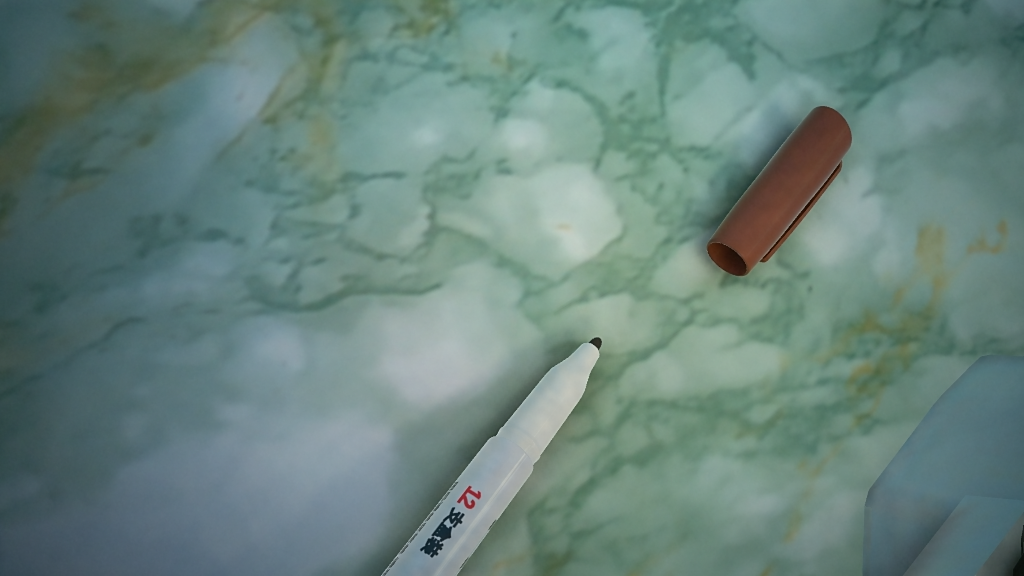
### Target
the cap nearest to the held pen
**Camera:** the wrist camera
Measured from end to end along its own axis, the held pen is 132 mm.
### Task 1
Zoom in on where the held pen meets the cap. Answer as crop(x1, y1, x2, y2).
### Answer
crop(510, 160, 840, 490)
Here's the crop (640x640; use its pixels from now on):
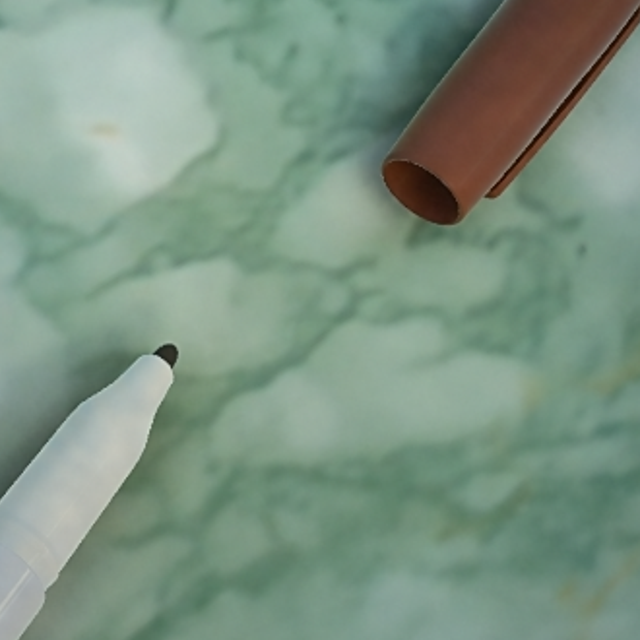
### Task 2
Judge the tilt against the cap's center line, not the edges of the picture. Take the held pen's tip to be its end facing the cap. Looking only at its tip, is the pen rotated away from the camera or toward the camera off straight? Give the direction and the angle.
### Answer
Away from the camera, 13°
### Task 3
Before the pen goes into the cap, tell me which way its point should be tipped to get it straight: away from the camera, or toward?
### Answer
Toward
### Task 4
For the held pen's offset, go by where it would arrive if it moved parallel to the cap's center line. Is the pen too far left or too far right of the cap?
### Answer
left
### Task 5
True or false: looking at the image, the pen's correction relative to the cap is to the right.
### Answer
True
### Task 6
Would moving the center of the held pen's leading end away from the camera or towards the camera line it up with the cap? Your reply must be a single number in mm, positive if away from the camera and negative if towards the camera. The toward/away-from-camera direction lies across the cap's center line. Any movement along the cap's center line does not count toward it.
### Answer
0.0
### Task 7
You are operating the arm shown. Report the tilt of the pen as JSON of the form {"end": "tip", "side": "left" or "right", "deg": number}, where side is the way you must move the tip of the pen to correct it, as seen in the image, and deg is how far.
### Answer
{"end": "tip", "side": "right", "deg": 2}
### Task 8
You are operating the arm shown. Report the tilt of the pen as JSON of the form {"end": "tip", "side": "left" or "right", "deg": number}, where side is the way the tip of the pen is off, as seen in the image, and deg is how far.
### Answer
{"end": "tip", "side": "left", "deg": 2}
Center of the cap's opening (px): (421, 192)
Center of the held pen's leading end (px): (174, 346)
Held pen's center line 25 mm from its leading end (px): (44, 516)
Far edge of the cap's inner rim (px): (407, 207)
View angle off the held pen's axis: 56°
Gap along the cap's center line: 31.8 mm
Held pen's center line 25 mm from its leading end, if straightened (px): (24, 527)
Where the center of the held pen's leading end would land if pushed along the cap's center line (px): (348, 134)
